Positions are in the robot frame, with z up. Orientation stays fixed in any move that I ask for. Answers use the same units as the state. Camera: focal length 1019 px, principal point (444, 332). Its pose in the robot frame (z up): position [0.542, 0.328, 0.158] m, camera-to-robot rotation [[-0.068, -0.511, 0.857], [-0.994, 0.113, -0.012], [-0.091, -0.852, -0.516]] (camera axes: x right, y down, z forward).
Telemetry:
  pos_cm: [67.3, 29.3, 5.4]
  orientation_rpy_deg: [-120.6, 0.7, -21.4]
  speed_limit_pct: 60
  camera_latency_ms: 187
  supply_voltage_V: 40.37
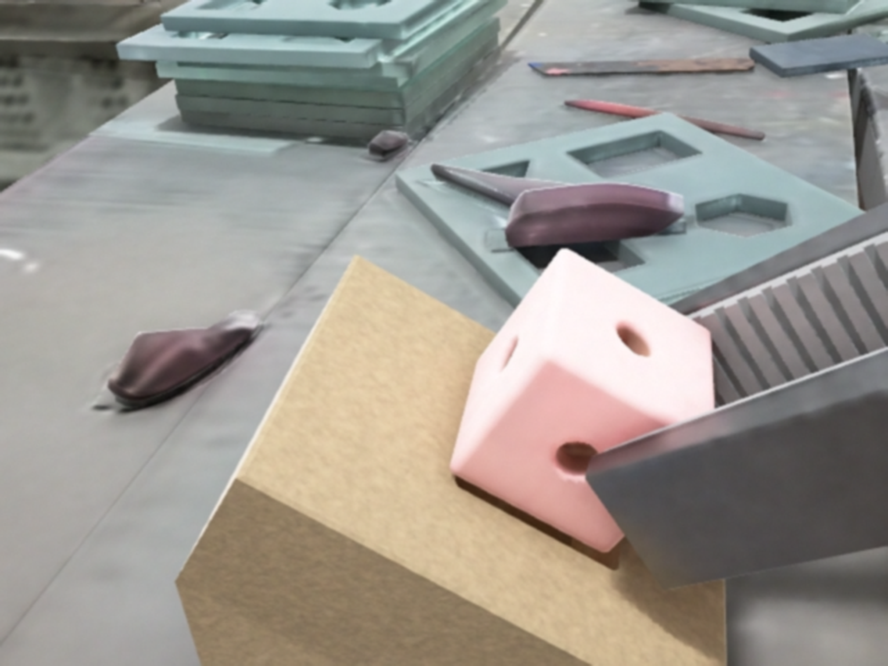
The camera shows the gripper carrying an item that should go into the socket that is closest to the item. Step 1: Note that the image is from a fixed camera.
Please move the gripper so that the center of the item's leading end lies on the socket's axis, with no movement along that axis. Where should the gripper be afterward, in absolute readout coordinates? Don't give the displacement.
[67.2, 29.1, 5.3]
